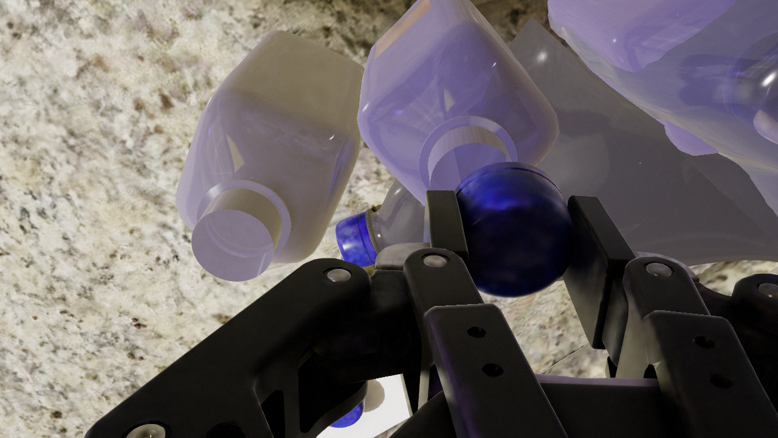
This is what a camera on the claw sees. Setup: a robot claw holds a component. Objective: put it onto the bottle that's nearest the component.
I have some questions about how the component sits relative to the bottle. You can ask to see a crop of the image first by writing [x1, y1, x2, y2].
[390, 30, 620, 260]
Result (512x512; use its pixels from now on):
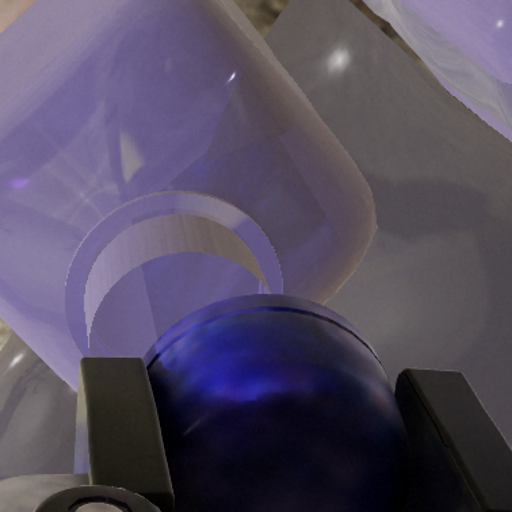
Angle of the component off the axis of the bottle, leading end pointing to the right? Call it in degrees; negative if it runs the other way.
3
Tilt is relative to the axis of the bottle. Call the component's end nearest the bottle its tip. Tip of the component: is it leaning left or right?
Right.
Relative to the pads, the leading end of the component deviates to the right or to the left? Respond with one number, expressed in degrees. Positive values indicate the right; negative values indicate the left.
0
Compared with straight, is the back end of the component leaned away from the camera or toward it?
Away from the camera
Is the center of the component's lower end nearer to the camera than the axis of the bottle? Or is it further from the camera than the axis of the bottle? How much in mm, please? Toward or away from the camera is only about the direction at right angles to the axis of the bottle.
0 mm
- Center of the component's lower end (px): (255, 409)
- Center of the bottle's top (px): (185, 343)
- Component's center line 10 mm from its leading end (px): (266, 454)
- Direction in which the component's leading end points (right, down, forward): [0.03, -0.52, 0.85]
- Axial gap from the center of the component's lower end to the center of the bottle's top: 25 mm
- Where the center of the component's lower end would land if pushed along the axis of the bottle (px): (227, 329)
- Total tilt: 5°
